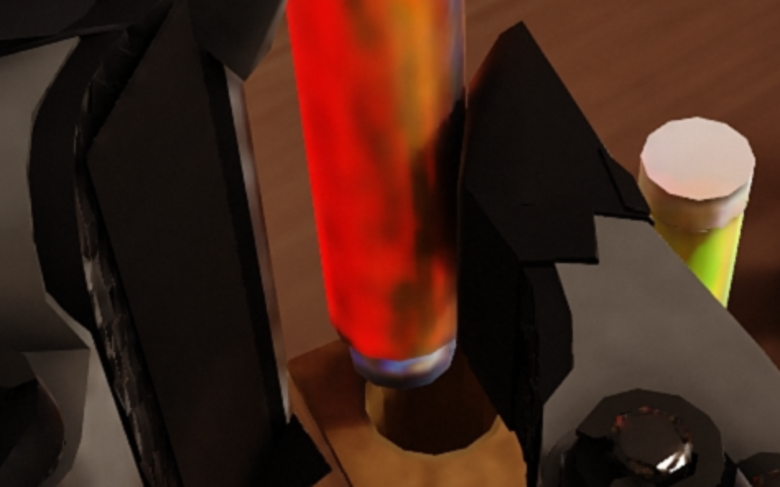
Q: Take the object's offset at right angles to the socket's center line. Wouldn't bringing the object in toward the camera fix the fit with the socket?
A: Yes

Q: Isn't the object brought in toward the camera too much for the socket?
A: No

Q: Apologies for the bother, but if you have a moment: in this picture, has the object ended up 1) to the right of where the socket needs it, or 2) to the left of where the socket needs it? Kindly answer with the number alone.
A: 2

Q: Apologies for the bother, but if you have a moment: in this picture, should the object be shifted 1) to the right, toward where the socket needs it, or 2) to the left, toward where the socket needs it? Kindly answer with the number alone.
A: 1

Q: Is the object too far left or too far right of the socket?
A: left

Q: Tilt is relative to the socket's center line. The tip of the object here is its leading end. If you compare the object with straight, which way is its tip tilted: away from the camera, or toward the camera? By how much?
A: Toward the camera, 5 degrees

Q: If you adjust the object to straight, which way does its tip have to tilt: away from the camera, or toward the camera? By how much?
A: Away from the camera, 5 degrees
